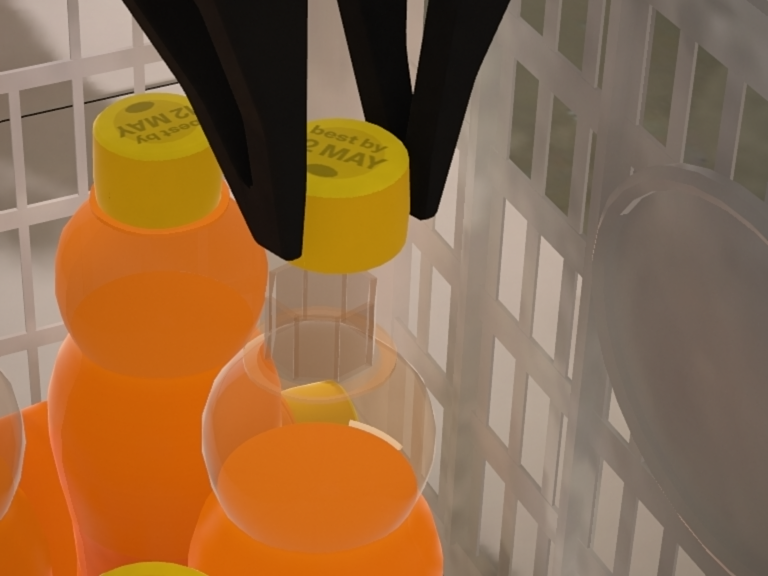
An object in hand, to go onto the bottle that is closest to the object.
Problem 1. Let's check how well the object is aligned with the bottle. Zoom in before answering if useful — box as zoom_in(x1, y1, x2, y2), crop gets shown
zoom_in(160, 40, 470, 350)
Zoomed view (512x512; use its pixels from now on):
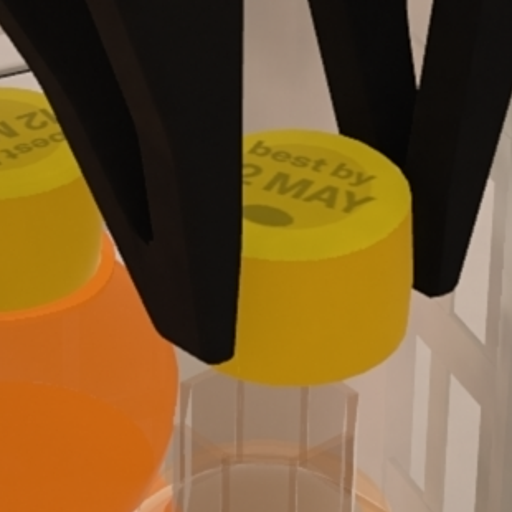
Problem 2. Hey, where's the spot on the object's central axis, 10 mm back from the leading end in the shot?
(292, 249)
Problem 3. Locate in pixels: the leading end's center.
(292, 319)
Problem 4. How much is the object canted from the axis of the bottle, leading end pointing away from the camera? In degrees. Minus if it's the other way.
1
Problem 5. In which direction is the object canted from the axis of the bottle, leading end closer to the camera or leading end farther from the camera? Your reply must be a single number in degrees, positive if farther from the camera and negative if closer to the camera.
1
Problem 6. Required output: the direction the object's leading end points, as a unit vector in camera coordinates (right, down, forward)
[-0.01, 0.81, 0.59]
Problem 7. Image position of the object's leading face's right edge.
(409, 320)
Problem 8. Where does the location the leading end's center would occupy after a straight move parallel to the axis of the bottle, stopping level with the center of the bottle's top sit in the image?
(291, 374)
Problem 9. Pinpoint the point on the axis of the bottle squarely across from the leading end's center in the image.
(267, 353)
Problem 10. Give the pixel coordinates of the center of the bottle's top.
(266, 408)
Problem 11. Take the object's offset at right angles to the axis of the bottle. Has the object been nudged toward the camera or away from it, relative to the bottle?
Away from it
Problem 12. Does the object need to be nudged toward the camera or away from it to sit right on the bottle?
Toward it
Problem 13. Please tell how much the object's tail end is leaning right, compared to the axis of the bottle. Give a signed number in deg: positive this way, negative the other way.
-1
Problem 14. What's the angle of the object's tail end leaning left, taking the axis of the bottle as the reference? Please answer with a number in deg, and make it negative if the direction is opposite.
1
